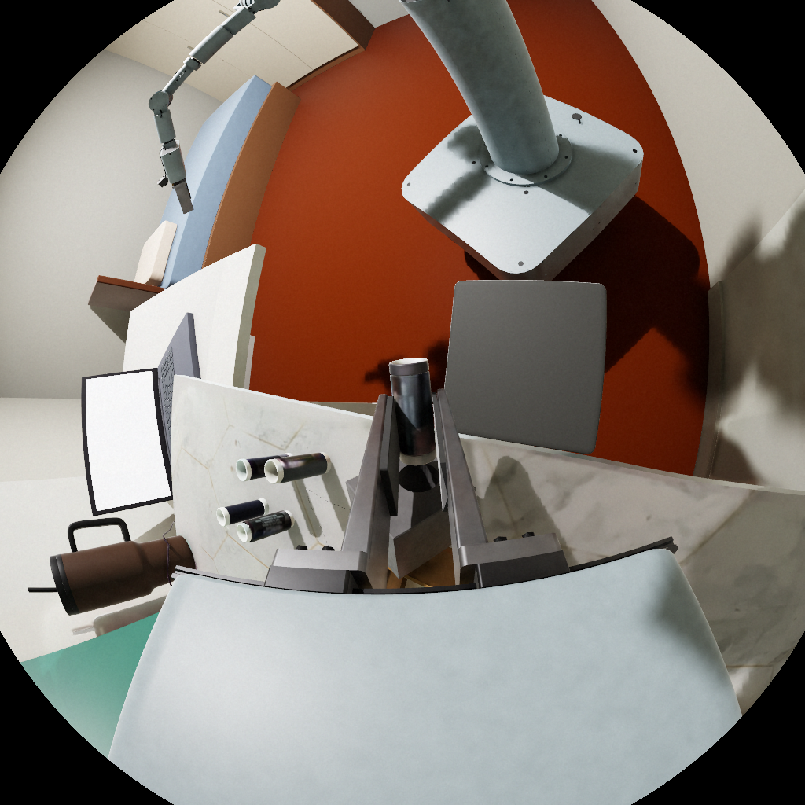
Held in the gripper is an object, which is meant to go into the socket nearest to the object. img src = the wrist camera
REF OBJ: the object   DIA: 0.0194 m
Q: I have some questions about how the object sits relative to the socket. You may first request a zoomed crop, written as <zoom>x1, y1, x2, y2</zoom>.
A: <zoom>340, 350, 550, 560</zoom>
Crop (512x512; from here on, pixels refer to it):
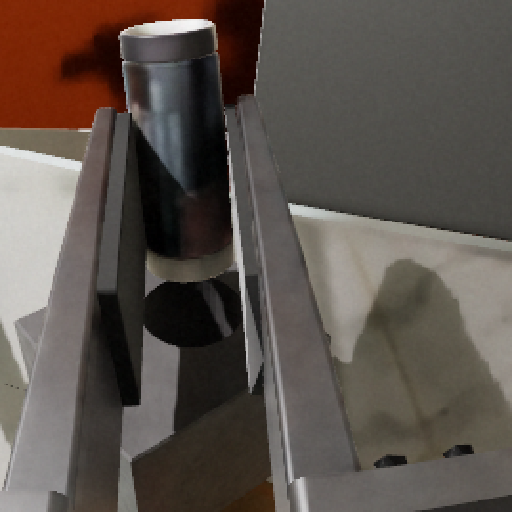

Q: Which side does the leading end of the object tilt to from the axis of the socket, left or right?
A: right

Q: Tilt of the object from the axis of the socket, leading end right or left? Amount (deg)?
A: 3° right

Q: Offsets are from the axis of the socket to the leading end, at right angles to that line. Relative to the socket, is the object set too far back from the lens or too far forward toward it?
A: Too far back from the lens, 3 mm.

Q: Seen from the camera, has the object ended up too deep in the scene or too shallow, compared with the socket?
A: Too deep

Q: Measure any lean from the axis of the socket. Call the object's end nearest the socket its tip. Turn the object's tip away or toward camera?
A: away
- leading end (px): (190, 262)
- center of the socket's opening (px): (191, 310)
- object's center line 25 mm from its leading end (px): (180, 154)
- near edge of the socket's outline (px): (193, 347)
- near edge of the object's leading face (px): (190, 283)
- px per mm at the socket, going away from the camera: 3.1
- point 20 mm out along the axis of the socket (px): (189, 242)
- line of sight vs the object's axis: 64°
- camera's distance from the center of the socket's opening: 17.7 cm
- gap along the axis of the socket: 12 mm
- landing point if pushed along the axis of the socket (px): (192, 301)
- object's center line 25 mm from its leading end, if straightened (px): (187, 168)
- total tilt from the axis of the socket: 16°
